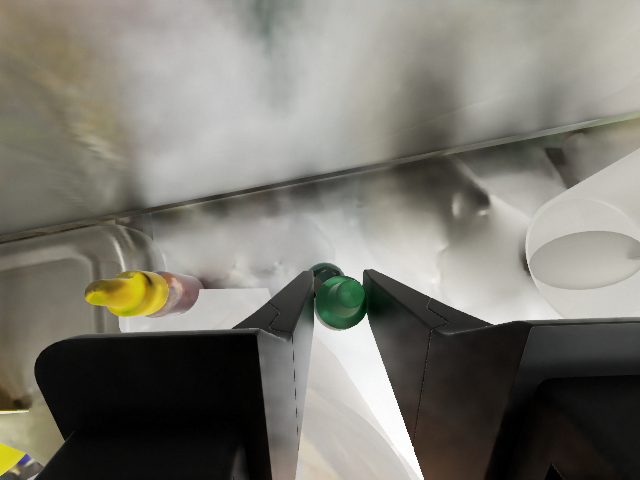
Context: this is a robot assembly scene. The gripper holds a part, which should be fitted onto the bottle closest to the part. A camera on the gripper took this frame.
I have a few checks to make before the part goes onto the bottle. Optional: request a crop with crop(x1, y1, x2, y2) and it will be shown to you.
crop(280, 250, 400, 370)
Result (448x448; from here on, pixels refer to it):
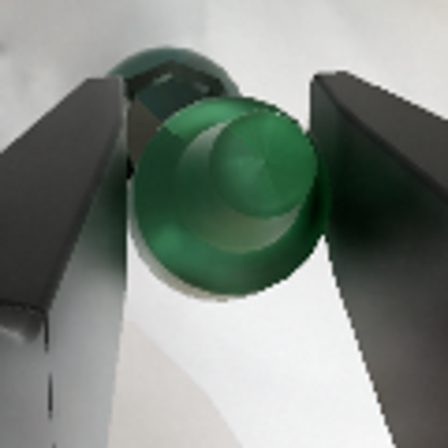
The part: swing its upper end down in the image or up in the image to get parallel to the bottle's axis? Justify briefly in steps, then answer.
Lower end at [217, 207]
30 mm back along its center line: [245, 157]
If it were straight, that would be at [240, 228]
The difference has a component of 70.5 px up in the image
At about 12.48 px/mm, that's 70.5 / 12.48 = 5.6 mm
Its upper end leans asin(5.6 / 30) = 11° that way, so its lower end points down in the image
Final answer: Down
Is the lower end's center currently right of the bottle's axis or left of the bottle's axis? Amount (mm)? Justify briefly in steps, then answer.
Lower end at [217, 207], bottle at [172, 127]
Gap along the axis ≈ 5.1 mm
Pushed straight on, it lands at [214, 204]
Its miss has a component of 41.6 px right
Scale that way ≈ 8.53 px/mm
Offset = 41.6 / 8.53 = 4.9 mm
Final answer: Right, 4.9 mm
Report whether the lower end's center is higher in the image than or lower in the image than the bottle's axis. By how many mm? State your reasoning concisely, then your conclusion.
Lower end at [217, 207], bottle at [172, 127]
Gap along the axis ≈ 5.1 mm
Pushed straight on, it lands at [214, 204]
Its miss has a component of 77.1 px down in the image
Scale that way ≈ 8.71 px/mm
Offset = 77.1 / 8.71 = 8.9 mm
Final answer: Lower, 8.9 mm
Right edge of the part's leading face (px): [309, 207]
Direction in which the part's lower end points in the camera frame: [-0.02, 0.37, 0.93]
